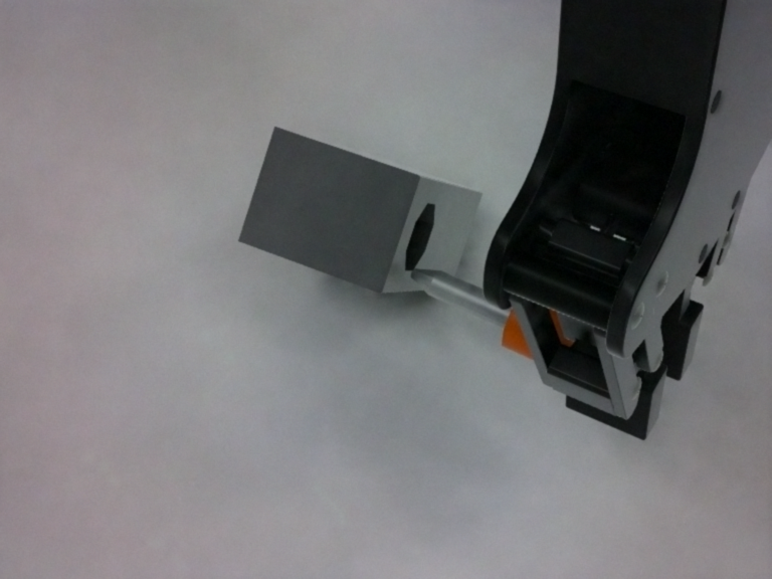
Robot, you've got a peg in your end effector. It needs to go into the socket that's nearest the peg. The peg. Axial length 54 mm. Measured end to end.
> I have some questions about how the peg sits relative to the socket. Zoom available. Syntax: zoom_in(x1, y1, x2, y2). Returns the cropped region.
zoom_in(280, 140, 640, 500)
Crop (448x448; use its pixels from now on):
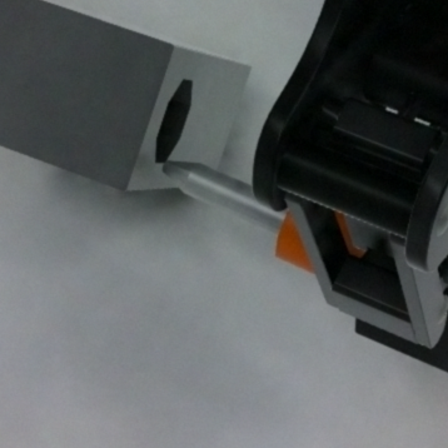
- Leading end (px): (164, 165)
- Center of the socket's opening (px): (174, 121)
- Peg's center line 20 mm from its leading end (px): (261, 208)
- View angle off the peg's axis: 72 degrees
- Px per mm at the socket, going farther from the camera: 1.4
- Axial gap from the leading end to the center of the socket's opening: 2.2 mm
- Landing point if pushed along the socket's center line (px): (153, 161)
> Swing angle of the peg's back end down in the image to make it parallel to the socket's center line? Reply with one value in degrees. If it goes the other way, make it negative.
-4
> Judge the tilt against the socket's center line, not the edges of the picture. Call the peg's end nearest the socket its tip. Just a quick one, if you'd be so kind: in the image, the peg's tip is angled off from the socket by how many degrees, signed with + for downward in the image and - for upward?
-4°
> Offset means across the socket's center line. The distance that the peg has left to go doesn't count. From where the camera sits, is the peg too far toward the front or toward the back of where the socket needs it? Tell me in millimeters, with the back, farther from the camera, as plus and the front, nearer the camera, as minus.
-4.5 mm
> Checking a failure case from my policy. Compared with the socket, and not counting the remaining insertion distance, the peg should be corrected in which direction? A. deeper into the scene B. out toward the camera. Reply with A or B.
A
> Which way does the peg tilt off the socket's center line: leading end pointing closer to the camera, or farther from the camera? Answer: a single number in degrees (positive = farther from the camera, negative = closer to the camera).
3
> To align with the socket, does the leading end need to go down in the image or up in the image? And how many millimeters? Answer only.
8.2 mm up
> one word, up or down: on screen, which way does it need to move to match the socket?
up
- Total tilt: 5 degrees
